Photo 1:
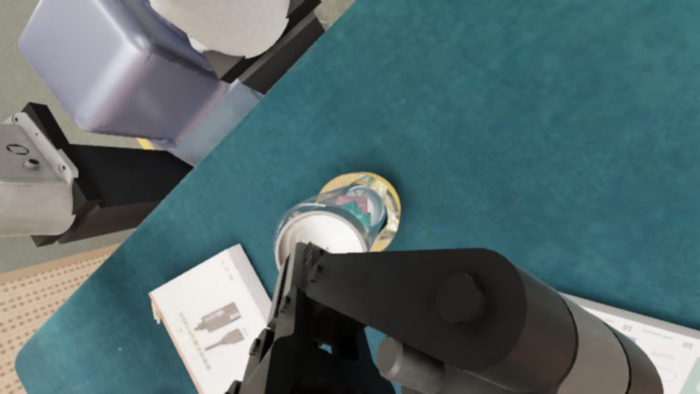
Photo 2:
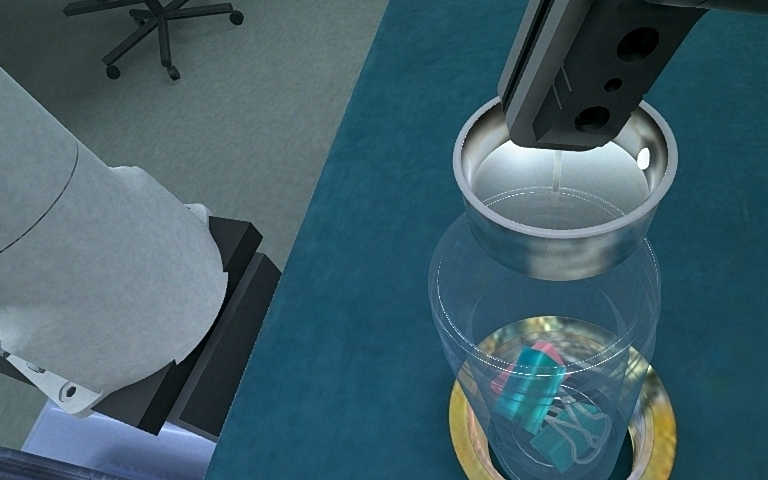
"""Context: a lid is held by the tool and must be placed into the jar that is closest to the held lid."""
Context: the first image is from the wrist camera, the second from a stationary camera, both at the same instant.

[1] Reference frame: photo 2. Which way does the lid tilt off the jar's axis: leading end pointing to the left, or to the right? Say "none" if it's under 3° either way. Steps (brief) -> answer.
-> Leading end at (554, 205)
10 mm back along its center line: (556, 181)
If it were straight, that would be at (553, 181)
The difference has a component of 2.8 px to the right
At about 4.11 px/mm, that's 2.8 / 4.11 = 0.7 mm
Its rear end leans asin(0.7 / 10) = 4° that way, so its leading end points to the left
So: left
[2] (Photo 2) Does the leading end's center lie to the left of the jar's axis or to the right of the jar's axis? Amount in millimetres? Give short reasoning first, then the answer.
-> Leading end at (554, 205), jar at (536, 270)
Gap along the axis ≈ 10.0 mm
Pushed straight in, it lands at (555, 226)
Its miss has a component of 22.0 px to the right
Scale that way ≈ 3.71 px/mm
Offset = 22.0 / 3.71 = 5.9 mm
So: 5.9 mm right
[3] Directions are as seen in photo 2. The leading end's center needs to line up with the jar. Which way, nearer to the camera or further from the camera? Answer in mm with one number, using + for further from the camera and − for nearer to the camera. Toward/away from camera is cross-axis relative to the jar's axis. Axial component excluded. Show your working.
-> Photo 2: leading end at (554, 205), jar at (536, 270)
Photo 1: leading end at (330, 244), jar at (314, 247)
Let g be the gap along the axis, d the offset away from photo 2's camera, and s the offset to the right in photo 2
s ≈ 5.9 mm
In photo 2 it looks 17.3 mm out along the axis: 0.5 g + 0.86 d - 0.03 s = 17.3
In photo 1 it looks -8.5 mm out along the axis: 0.46 g - 0.88 d - 0.08 s = -8.5
Solving: g = 10.1 mm, d = 14.4 mm
So: -14.4
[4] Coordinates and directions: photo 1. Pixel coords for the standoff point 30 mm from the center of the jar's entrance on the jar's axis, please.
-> (294, 264)
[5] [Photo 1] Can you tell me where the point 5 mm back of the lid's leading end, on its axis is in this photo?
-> (328, 247)
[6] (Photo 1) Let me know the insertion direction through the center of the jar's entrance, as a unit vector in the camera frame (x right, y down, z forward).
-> [0.23, -0.11, 0.97]
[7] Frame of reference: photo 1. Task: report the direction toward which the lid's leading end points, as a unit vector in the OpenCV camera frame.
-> [0.17, -0.15, 0.97]
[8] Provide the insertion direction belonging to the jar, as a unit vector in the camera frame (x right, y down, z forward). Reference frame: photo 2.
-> [0.28, 0.55, 0.79]
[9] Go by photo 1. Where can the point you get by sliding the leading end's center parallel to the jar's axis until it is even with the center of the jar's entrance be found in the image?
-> (335, 239)
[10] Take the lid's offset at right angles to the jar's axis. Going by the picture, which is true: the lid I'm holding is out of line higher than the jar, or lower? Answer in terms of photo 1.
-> higher
